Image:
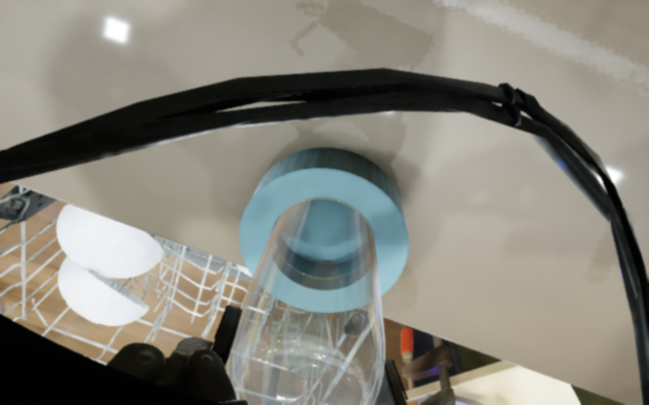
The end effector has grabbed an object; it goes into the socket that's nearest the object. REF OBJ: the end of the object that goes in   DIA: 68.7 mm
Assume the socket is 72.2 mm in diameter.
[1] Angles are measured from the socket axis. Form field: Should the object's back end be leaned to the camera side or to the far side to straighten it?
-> The back end should be leaned 3° to the camera side.
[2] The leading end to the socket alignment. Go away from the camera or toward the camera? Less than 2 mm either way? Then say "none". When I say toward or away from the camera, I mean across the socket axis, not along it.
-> Away
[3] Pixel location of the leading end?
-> [323, 240]
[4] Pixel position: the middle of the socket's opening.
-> [322, 247]
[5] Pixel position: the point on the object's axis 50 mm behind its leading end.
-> [315, 292]
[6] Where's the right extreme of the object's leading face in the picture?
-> [373, 247]
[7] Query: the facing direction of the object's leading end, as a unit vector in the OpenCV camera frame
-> [0.08, -0.49, 0.87]
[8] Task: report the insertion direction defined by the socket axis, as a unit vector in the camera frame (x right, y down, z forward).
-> [0.08, -0.45, 0.89]
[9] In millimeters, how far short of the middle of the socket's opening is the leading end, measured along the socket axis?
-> 3.6 mm
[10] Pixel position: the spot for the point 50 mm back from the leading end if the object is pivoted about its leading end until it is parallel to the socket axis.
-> [315, 289]
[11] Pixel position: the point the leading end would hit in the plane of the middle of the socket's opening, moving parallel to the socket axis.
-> [323, 237]
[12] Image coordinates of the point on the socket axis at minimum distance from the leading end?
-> [321, 250]
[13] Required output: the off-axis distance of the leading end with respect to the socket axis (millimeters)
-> 8.2 mm
